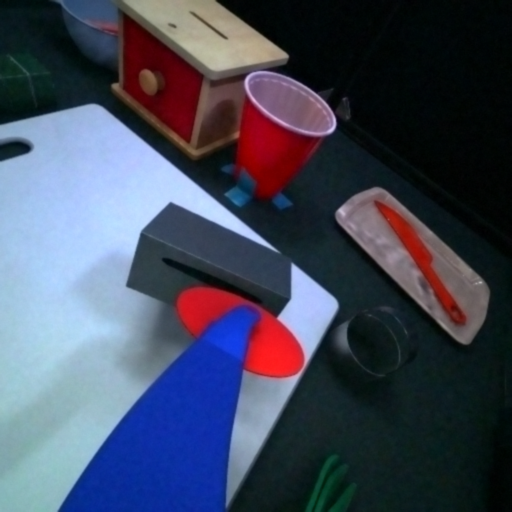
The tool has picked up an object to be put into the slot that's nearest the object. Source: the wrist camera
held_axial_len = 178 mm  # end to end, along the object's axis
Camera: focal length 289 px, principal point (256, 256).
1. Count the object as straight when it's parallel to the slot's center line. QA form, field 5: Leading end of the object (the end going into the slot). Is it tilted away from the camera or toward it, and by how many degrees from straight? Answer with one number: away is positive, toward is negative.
19°
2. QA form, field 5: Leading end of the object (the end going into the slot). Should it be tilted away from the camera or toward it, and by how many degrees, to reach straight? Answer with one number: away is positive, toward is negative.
-19°
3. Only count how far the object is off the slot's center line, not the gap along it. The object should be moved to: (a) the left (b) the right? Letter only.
a
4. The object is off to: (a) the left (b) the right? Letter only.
b
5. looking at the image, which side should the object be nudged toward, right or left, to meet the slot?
left
